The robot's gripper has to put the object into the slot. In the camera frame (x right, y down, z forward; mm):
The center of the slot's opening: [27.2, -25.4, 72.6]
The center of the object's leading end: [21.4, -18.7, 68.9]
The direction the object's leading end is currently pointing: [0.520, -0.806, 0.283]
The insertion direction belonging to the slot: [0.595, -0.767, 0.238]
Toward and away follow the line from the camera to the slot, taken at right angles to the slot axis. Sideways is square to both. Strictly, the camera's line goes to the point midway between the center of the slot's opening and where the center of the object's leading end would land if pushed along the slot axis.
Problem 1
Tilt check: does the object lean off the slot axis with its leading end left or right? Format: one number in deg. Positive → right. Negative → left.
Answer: -5.0
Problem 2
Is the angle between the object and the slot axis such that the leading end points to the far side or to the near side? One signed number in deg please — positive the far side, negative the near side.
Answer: 2.3
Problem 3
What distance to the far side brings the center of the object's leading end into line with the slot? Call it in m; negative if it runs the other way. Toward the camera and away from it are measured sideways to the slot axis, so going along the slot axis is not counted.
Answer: 0.0015
